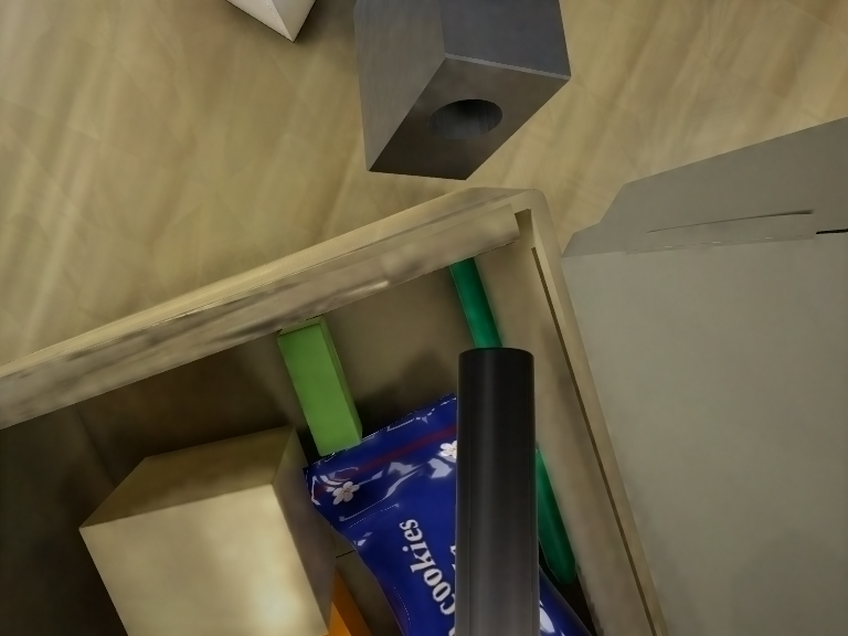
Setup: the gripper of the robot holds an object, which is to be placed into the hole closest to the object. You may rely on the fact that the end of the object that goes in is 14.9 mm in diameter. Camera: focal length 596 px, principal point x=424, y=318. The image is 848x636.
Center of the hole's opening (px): x=465, y=120
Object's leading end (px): x=495, y=354
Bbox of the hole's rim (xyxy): [427, 99, 502, 139]
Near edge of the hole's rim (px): x=462, y=100
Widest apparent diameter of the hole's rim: 76 px
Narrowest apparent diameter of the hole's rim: 39 px
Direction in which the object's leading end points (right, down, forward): [0.03, -0.96, 0.26]
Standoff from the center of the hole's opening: 0.052 m
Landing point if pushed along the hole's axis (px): x=466, y=115
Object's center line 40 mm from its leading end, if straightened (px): x=521, y=568
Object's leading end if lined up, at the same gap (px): x=494, y=355

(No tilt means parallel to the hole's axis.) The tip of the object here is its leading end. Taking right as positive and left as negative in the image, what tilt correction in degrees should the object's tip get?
-7°

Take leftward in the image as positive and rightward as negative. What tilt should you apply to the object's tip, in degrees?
7°

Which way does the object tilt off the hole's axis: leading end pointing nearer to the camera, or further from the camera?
Further

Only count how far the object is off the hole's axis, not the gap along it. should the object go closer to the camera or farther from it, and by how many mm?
farther from the camera, 2 mm

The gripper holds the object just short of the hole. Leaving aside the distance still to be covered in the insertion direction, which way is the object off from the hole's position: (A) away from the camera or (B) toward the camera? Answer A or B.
B
